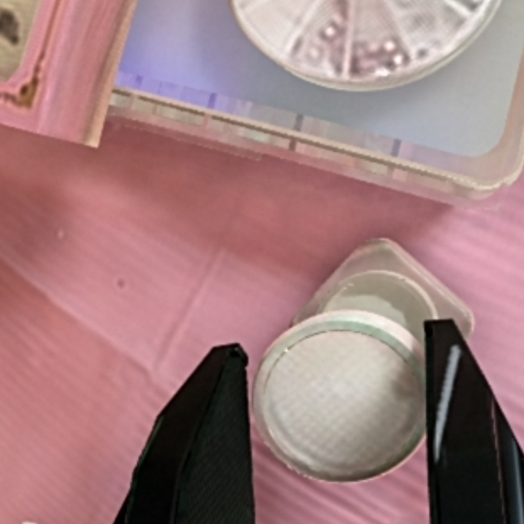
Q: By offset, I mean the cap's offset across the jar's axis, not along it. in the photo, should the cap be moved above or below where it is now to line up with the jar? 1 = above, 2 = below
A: 1
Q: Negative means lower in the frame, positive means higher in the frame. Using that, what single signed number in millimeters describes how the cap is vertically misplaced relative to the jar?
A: -8.0 mm
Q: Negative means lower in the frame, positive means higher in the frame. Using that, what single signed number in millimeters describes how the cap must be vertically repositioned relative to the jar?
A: +8.0 mm
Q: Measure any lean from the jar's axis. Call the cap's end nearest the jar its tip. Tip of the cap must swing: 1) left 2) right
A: 2
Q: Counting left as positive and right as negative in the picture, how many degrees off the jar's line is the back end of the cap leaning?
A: -5°
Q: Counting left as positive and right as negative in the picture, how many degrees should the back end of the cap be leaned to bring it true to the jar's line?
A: 5°
